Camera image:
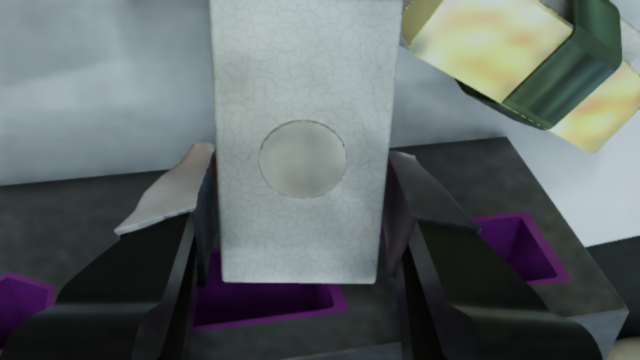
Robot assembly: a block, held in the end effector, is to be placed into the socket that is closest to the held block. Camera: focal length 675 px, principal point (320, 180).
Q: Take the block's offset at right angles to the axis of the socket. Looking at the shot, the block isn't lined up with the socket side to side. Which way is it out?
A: Right
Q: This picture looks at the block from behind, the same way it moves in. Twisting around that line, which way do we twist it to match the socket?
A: Counterclockwise.
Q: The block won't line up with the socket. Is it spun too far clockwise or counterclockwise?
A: It's spun 10° too far clockwise.
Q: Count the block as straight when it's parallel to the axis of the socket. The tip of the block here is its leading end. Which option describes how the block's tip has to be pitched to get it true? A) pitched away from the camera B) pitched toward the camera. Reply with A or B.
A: A
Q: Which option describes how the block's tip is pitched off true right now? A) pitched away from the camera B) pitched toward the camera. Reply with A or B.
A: B
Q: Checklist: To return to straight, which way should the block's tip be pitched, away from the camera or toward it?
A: The tip should be pitched 9° away from the camera.
